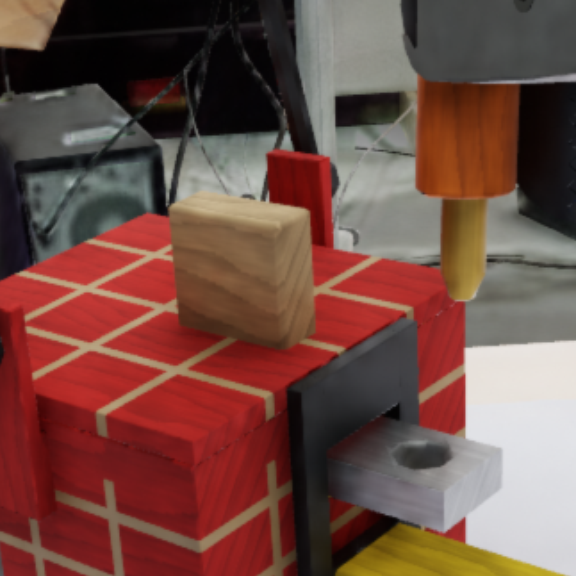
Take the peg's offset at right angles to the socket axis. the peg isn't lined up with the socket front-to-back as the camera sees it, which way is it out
back, away from the camera

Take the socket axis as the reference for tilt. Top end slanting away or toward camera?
away

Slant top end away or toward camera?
toward

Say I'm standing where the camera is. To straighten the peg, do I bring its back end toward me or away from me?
Toward

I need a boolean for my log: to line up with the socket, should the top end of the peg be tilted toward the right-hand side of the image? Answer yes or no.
no

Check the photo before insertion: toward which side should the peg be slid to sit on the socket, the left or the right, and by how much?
The left, 6 mm

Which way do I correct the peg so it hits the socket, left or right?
left
